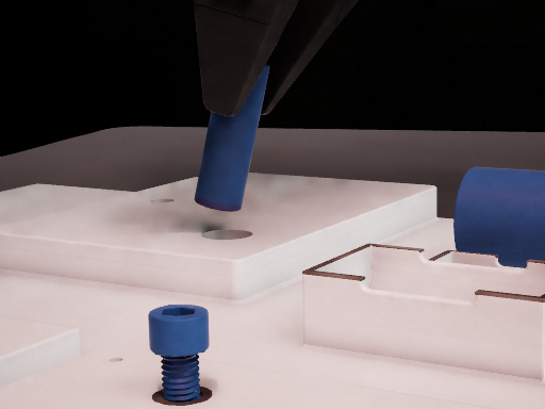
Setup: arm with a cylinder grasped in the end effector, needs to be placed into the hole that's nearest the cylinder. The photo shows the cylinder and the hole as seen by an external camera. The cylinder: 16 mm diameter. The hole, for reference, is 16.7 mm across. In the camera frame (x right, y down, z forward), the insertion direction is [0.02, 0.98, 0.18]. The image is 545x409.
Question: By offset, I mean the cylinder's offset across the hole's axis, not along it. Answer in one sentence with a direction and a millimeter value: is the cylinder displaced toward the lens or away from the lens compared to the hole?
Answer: It is displaced 4.8 mm away from the lens.
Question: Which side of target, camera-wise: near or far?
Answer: Far.
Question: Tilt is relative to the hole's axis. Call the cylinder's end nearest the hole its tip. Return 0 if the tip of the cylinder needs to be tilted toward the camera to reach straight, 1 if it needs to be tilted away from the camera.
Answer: 0
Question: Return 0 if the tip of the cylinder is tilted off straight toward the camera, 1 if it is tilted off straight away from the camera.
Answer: 1
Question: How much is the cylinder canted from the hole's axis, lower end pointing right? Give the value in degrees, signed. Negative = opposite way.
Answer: -12.7
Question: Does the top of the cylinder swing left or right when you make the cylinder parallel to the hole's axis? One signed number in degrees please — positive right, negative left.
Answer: -12.7
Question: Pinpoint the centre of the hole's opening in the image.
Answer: (227, 234)
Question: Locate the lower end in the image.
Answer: (217, 205)
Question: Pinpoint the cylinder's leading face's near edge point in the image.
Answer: (217, 210)
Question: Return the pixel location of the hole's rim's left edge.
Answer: (201, 235)
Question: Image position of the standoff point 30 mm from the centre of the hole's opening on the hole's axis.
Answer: (224, 144)
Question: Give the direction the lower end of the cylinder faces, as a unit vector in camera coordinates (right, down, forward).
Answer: [-0.20, 0.96, 0.21]
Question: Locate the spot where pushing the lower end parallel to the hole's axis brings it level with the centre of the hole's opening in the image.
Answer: (218, 231)
